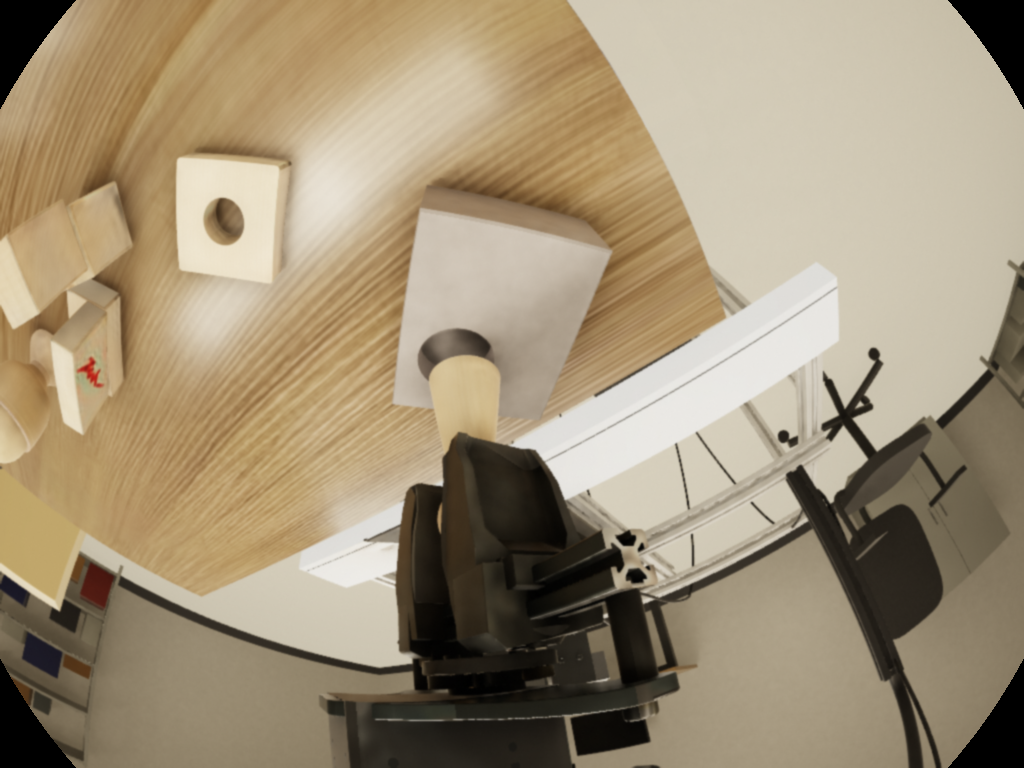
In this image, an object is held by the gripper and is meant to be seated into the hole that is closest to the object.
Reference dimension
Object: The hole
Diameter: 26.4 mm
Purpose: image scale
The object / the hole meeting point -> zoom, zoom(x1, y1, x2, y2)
zoom(360, 280, 530, 450)
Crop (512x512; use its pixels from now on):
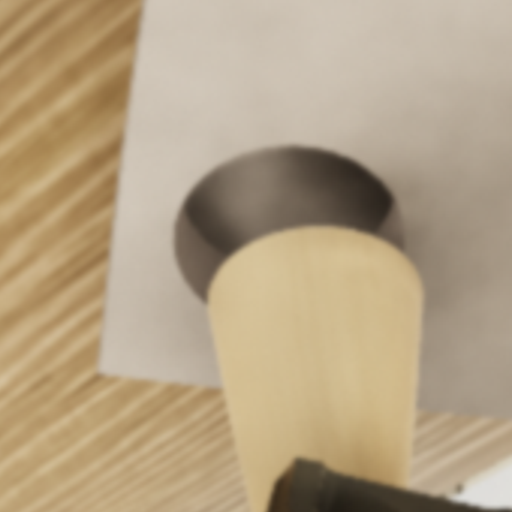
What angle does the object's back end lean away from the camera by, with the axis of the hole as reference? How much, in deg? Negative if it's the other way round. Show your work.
If it were straight, the object would be seen about 40° from end-on
It's seen about 49° from end-on
Its back end leans 49 - 40 = 9° away from the camera, so its leading end points toward the camera
Answer: 9
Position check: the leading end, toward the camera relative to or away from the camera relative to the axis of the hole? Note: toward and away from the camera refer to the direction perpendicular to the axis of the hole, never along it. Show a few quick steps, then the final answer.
Leading end at [315, 300], hole at [289, 243]
Gap along the axis ≈ 4.7 mm
Pushed straight in, it lands at [313, 274]
Its miss has a component of 32.0 px away from the camera
Scale that way ≈ 6.86 px/mm
Offset = 32.0 / 6.86 = 4.7 mm
Answer: away
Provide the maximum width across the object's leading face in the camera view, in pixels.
215 px
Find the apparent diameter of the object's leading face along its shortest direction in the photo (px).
142 px
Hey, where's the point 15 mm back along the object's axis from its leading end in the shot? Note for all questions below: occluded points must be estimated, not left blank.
[322, 408]
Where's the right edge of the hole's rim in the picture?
[405, 239]
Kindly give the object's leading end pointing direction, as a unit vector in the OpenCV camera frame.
[-0.12, -0.76, 0.64]
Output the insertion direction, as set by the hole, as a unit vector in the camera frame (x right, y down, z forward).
[-0.12, -0.65, 0.75]
